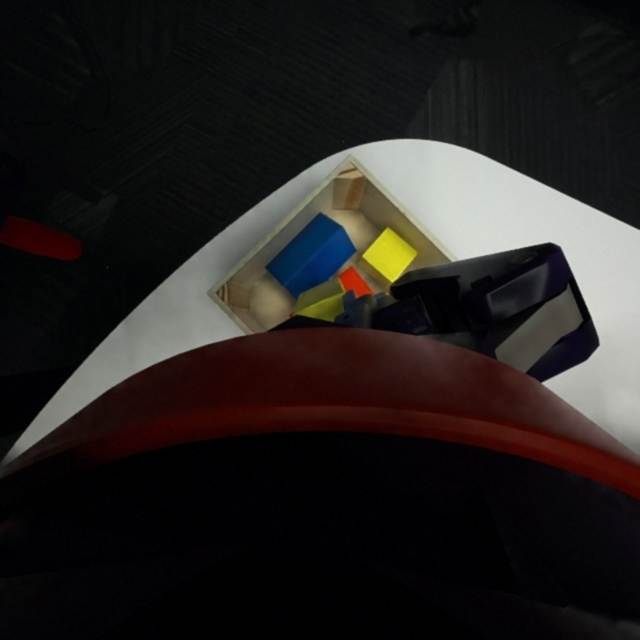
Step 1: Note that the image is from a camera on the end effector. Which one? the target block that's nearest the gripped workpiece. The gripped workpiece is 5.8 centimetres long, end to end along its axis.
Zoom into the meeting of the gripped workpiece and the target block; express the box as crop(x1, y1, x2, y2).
crop(220, 210, 390, 380)
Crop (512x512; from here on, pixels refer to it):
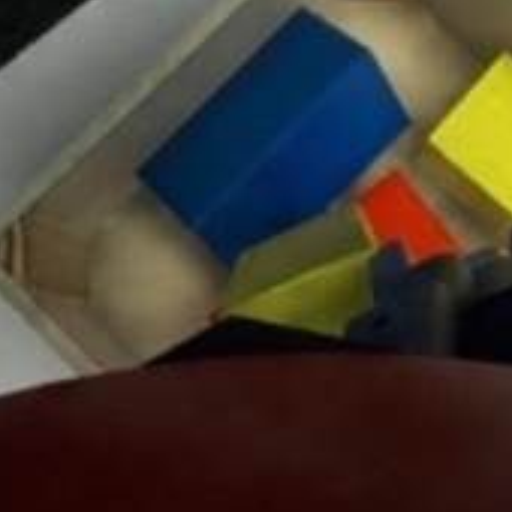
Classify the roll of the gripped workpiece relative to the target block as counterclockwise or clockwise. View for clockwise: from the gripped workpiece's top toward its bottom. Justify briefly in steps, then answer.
Across its bottom, its midline runs from (266, 311) to (384, 256)
Matched to the target block, that would run from (274, 323) to (376, 243)
So it's rolled about 13° clockwise
So: Clockwise
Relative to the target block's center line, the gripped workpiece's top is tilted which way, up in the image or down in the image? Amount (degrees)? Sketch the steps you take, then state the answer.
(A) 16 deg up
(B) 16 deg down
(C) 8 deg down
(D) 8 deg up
Bottom at (324, 283)
30 mm back along its center line: (325, 314)
If it were straight, that would be at (325, 271)
The difference has a component of 42.5 px down in the image
At about 5.14 px/mm, that's 42.5 / 5.14 = 8.3 mm
Its top leans asin(8.3 / 30) = 16° that way, so its bottom points up in the image
So: B
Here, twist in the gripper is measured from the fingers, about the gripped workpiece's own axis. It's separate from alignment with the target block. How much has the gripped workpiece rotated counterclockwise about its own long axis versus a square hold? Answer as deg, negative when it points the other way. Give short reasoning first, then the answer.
Across its bottom, its midline runs from (266, 311) to (384, 256)
Square in the fingers, that would run from (269, 316) to (381, 251)
So it's rolled about 5° clockwise
So: -5
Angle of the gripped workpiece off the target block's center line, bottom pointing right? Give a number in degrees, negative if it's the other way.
0
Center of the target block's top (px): (338, 289)
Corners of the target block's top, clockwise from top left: (205, 317), (396, 166), (472, 260), (280, 412)
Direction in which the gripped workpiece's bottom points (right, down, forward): [0.01, -0.24, 0.97]
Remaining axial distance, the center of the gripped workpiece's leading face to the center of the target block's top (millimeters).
Can't tell exactly when looking along the axis: probably 12 to 37 mm. A look from the side would help.
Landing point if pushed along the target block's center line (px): (324, 289)
